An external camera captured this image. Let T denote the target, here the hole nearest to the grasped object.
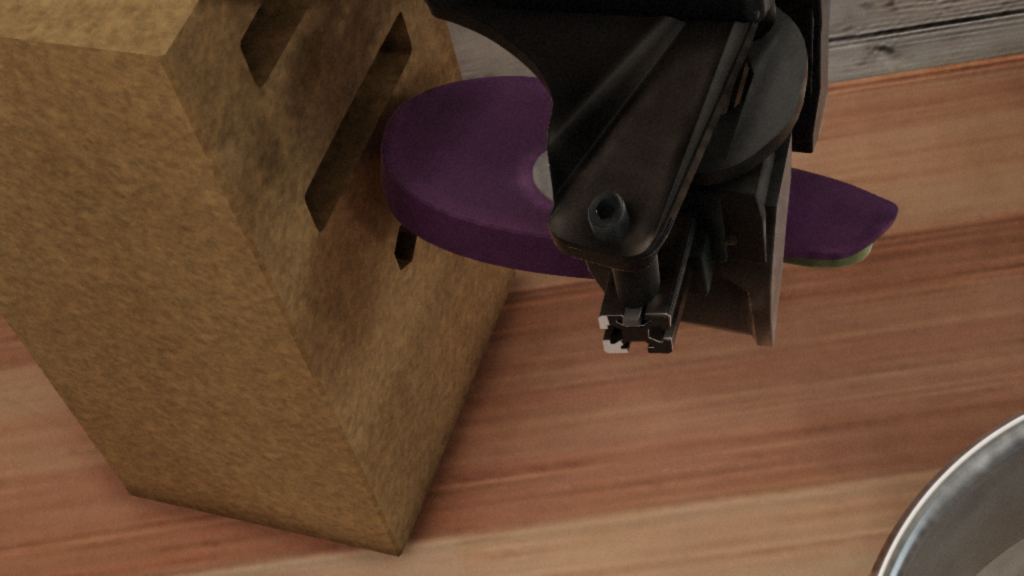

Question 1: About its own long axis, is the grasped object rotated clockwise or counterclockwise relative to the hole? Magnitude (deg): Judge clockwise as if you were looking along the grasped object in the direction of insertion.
Clockwise, 12°
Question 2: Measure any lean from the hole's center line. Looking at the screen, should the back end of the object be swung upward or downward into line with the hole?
upward
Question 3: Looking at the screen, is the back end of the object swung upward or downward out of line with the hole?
downward
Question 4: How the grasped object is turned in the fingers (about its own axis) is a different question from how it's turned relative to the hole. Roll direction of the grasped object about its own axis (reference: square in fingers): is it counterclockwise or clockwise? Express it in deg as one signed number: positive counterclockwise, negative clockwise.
-17
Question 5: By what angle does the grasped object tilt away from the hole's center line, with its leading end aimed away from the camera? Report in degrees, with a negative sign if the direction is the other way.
-11
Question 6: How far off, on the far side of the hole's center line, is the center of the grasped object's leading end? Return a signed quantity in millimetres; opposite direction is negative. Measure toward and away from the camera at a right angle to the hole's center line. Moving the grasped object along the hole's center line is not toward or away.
6.4
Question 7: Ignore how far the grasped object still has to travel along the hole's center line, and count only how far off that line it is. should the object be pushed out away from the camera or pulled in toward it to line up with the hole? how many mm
pulled in toward the camera, 6.4 mm
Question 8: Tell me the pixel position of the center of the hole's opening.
[361, 119]
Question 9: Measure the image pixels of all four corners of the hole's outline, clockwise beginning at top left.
[400, 8], [413, 50], [320, 236], [302, 196]
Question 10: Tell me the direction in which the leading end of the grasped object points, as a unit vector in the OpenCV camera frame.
[-0.97, -0.19, 0.14]
